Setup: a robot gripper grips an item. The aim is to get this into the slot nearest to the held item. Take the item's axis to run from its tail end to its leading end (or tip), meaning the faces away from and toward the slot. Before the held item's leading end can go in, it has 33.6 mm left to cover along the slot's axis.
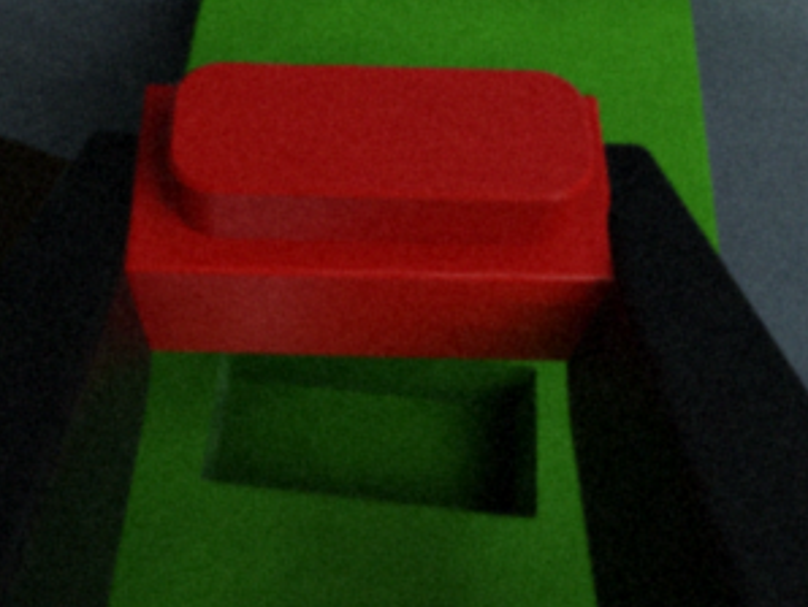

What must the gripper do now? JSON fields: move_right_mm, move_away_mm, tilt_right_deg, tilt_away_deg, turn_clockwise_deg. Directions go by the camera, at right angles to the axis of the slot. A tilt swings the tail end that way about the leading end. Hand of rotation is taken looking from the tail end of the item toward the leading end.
{"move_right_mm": 3.6, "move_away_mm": 0.0, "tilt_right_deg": 0, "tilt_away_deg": 3, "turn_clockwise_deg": 5}
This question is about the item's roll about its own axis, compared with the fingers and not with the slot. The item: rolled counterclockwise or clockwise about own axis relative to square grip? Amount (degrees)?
1° counterclockwise
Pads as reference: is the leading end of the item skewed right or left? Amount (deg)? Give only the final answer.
1° left
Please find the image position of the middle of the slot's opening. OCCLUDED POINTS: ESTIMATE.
(373, 421)
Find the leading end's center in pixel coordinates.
(356, 270)
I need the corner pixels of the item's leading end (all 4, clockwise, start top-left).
(162, 184), (552, 194), (570, 364), (144, 352)
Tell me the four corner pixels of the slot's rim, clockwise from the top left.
(223, 333), (536, 366), (537, 519), (200, 480)
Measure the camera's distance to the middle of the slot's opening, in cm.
11.9 cm
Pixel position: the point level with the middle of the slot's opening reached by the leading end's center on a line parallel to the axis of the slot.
(339, 415)
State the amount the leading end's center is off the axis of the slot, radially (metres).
0.004
